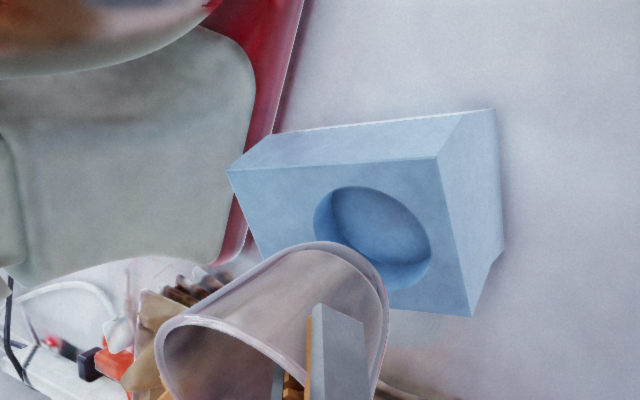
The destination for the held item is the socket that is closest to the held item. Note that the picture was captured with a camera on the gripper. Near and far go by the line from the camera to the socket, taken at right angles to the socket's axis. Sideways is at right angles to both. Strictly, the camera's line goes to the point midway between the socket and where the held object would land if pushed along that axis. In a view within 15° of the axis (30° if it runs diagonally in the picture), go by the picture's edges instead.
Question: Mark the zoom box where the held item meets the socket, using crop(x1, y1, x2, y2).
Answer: crop(160, 70, 490, 400)
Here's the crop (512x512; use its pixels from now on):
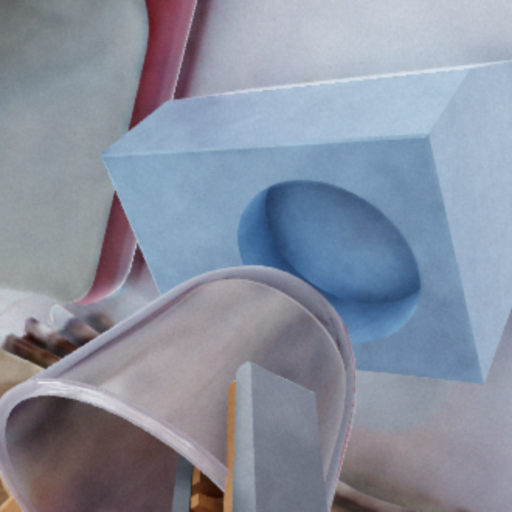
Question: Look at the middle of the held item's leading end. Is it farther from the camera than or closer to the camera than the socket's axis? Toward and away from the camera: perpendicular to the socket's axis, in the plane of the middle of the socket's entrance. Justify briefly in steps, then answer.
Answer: Leading end at (279, 329), socket at (324, 265)
Gap along the axis ≈ 33.2 mm
Pushed straight in, it lands at (331, 253)
Its miss has a component of 13.5 px closer to the camera
Scale that way ≈ 2.58 px/mm
Offset = 13.5 / 2.58 = 5.2 mm
So: Closer
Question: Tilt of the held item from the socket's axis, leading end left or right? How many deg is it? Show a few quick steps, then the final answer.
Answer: Leading end at (279, 329)
50 mm back along its center line: (168, 482)
If it were straight, that would be at (173, 485)
The difference has a component of 6.0 px left
At about 4.97 px/mm, that's 6.0 / 4.97 = 1.2 mm
Its back end leans asin(1.2 / 50) = 1° that way, so its leading end points right
So: 1° right
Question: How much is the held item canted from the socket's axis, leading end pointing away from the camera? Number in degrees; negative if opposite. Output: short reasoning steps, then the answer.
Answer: If it were straight, the held item would be seen about 50° from end-on
It's seen about 50° from end-on
Its back end leans 50 - 50 = 0°
So: 0
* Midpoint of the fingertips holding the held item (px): (248, 401)
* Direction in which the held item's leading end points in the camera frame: [0.48, -0.51, 0.72]
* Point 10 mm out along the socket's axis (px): (310, 286)
